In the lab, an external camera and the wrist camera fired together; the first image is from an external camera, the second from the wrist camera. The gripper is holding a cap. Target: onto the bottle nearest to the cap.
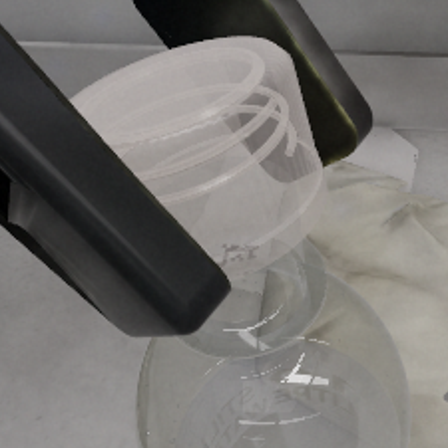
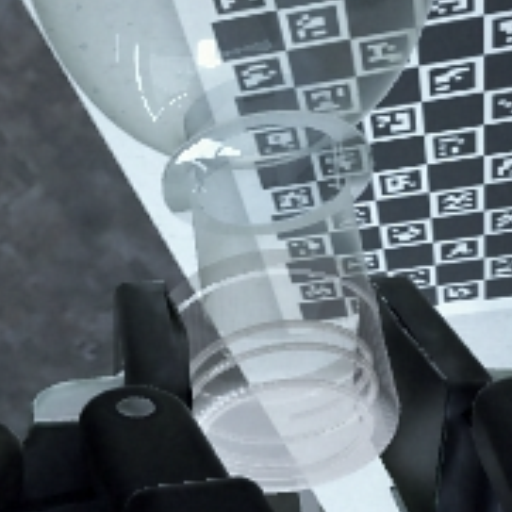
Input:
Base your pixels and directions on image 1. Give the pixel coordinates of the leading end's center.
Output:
(224, 209)
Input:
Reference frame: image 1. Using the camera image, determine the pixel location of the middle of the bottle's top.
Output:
(243, 276)
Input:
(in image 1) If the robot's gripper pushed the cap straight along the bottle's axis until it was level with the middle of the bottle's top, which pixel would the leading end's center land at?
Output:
(247, 291)
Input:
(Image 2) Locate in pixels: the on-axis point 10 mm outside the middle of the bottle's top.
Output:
(278, 248)
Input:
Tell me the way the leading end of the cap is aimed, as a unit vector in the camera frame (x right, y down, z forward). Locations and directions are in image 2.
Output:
[-0.04, -0.76, 0.65]
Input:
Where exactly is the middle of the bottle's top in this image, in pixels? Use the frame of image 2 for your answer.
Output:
(268, 190)
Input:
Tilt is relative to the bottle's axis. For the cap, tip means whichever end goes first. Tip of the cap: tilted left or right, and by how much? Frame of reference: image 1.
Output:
Right by 8.1°
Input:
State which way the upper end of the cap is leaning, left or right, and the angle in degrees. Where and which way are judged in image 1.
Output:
Left, 8.1 degrees
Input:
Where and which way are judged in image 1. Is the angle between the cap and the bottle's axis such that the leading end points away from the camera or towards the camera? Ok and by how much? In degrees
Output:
towards, 7.0°
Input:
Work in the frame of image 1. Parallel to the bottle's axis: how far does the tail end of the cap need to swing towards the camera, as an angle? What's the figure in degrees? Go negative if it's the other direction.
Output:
7.0
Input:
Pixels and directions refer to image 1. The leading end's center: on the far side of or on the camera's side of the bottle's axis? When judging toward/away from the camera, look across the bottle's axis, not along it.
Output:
camera's side
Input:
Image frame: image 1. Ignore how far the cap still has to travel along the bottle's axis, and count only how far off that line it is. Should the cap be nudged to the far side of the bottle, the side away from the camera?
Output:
Yes
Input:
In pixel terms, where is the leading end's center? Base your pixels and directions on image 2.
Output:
(266, 320)
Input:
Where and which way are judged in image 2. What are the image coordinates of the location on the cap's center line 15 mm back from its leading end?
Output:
(281, 410)
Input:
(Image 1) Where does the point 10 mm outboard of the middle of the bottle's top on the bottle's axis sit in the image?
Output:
(233, 238)
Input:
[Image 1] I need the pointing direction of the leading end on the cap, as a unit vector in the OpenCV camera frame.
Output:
[0.22, 0.72, 0.66]
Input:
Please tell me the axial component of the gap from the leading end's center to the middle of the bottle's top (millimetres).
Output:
20 mm
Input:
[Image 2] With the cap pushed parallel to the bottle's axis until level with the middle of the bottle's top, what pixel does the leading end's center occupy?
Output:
(248, 201)
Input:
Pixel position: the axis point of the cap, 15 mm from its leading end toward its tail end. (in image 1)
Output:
(182, 117)
